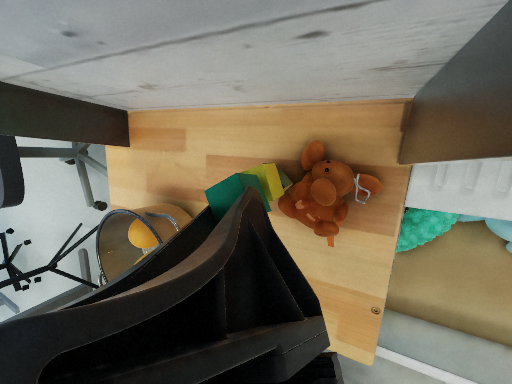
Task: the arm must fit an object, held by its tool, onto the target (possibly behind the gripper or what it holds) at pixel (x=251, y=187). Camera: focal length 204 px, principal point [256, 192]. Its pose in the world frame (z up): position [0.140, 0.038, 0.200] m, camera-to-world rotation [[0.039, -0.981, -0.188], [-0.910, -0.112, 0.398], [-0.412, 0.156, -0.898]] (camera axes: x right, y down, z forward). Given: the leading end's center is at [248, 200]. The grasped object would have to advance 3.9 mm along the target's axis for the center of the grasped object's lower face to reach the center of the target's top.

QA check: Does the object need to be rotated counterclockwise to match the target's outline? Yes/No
No
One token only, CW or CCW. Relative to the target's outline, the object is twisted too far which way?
CCW
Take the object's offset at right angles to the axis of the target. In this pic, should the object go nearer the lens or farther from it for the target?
Nearer
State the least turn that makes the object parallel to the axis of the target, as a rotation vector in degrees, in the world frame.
[2, -7, 0]
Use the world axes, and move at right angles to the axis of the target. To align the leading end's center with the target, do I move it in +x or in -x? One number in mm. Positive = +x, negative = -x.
+9
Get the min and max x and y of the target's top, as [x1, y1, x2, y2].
[230, 163, 274, 209]
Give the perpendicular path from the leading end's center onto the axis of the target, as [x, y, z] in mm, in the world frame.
[9.0, 0.2, 0.0]
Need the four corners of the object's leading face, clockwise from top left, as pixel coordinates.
[227, 190], [257, 174], [272, 211], [241, 224]
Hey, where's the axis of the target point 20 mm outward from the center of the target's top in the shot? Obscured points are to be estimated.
[238, 191]
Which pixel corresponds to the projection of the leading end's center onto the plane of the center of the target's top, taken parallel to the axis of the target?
[251, 199]
